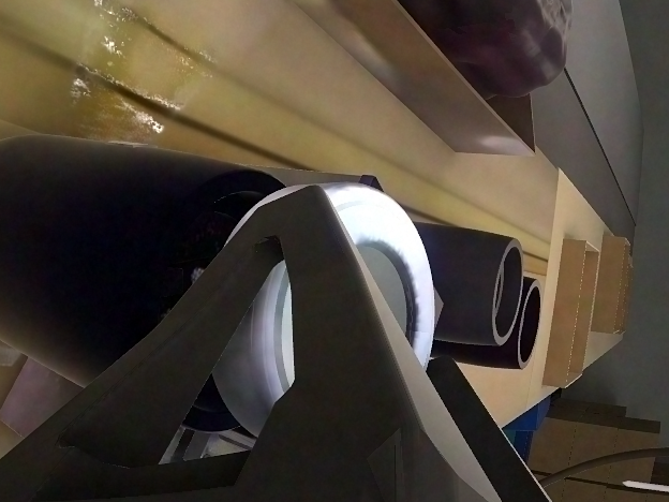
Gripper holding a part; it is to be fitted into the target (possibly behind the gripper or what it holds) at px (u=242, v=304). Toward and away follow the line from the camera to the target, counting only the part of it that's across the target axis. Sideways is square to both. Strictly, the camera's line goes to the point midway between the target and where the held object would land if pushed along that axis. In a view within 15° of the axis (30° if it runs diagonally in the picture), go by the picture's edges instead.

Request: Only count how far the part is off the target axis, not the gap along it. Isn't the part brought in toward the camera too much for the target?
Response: Yes

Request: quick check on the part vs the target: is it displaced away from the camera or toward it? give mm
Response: toward the camera, 14.9 mm

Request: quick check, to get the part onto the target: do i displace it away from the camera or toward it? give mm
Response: away from the camera, 14.9 mm

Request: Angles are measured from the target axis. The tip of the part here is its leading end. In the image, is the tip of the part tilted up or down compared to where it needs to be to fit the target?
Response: down

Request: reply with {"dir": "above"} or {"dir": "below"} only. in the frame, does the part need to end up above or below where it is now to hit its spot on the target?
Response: {"dir": "below"}

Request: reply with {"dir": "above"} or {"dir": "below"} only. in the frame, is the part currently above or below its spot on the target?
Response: {"dir": "above"}

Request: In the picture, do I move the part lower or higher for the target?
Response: Move it lower in the picture.

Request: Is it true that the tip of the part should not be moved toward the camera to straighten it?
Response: No

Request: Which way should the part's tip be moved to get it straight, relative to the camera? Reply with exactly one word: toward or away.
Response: toward

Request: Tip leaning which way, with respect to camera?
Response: Away from the camera.
